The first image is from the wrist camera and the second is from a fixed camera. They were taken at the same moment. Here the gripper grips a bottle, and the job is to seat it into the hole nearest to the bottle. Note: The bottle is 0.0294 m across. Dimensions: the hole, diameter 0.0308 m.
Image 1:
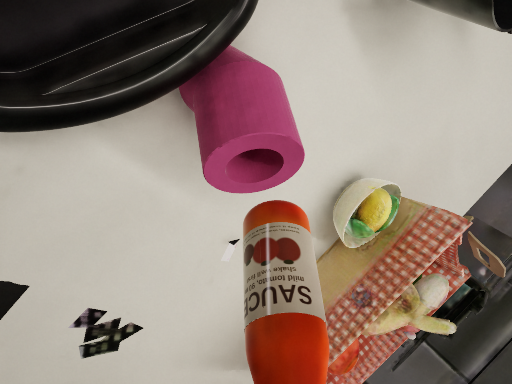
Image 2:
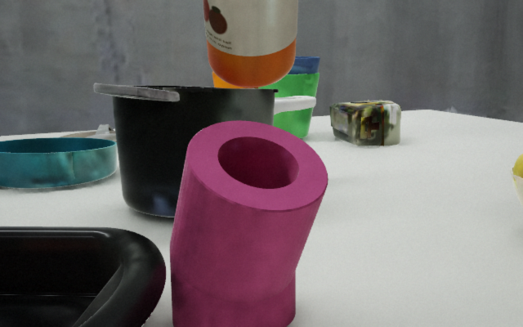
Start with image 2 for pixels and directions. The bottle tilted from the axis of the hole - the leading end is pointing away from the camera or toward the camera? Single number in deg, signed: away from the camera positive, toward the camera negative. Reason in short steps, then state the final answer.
Leading end at [252, 69]
20 mm back along its center line: [250, 16]
If it were straight, that would be at [265, 14]
The difference has a component of 3.5 px toward the camera
At about 1.25 px/mm, that's 3.5 / 1.25 = 2.8 mm
Its rear end leans asin(2.8 / 20) = 8° that way, so its leading end points away from the camera
Final answer: 8
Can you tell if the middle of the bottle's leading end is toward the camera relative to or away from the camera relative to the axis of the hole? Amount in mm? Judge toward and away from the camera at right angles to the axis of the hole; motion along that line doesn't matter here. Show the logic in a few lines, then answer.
Image 2: leading end at [252, 69], hole at [258, 161]
Image 1: leading end at [274, 215], hole at [254, 167]
Let g be the gap along the axis, d the offset away from image 2's camera, and s the offset to the right in image 2
s ≈ -10.5 mm
In image 2 it looks 29.3 mm out along the axis: 0.81 g + 0.59 d + 0.02 s = 29.3
In image 1 it looks 3.9 mm across the axis (right is positive): 1.0 d - 0.08 s = 3.9
Solving: g = 34.2 mm, d = 3.1 mm
Final answer: 3.1 mm away
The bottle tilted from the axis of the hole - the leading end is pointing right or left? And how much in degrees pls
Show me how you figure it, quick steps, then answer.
Leading end at [252, 69]
20 mm back along its center line: [250, 16]
If it were straight, that would be at [265, 14]
The difference has a component of 13.4 px left
At about 3.16 px/mm, that's 13.4 / 3.16 = 4.2 mm
Its rear end leans asin(4.2 / 20) = 12° that way, so its leading end points right
Final answer: 12° right
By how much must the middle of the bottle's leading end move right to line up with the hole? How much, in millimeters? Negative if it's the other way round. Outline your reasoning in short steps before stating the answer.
Leading end at [252, 69], hole at [258, 161]
Gap along the axis ≈ 34.3 mm
Pushed straight in, it lands at [232, 149]
Its miss has a component of 28.4 px left
Scale that way ≈ 2.7 px/mm
Offset = 28.4 / 2.7 = 10.5 mm
Final answer: 10.5
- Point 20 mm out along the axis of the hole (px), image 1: [262, 200]
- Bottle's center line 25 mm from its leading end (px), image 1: [279, 264]
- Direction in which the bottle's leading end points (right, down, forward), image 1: [-0.04, -0.74, 0.67]
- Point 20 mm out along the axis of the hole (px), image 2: [271, 116]
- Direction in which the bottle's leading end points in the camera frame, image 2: [0.01, 0.73, 0.69]
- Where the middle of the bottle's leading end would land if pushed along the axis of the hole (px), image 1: [259, 154]
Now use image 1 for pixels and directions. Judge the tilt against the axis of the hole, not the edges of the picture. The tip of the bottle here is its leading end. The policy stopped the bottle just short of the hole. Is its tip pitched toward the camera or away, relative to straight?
Its tip is pitched away from the camera.
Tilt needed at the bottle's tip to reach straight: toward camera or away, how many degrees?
Toward, 13°
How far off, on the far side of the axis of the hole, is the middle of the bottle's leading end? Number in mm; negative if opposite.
-10.2
